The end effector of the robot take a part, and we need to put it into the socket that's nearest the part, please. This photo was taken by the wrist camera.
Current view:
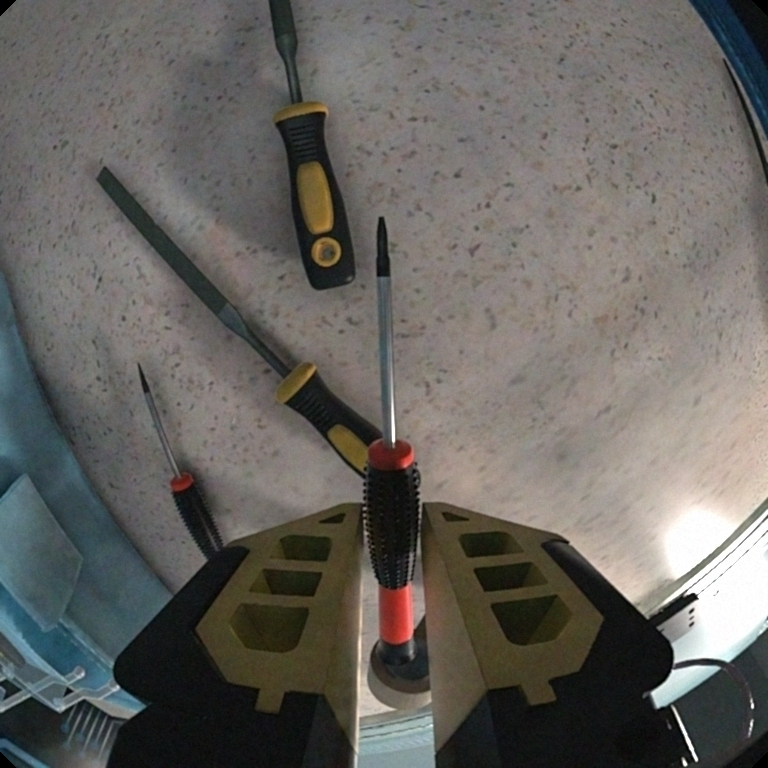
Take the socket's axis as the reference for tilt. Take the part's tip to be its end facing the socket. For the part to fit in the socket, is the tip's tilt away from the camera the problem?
Yes
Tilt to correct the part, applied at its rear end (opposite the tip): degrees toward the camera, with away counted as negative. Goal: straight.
-2°
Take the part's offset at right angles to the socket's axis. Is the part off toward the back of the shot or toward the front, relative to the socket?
Toward the back
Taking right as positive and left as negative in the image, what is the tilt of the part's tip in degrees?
7°
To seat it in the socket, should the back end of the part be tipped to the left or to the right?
right
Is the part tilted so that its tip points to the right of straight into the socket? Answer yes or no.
yes
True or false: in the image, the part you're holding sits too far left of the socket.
True
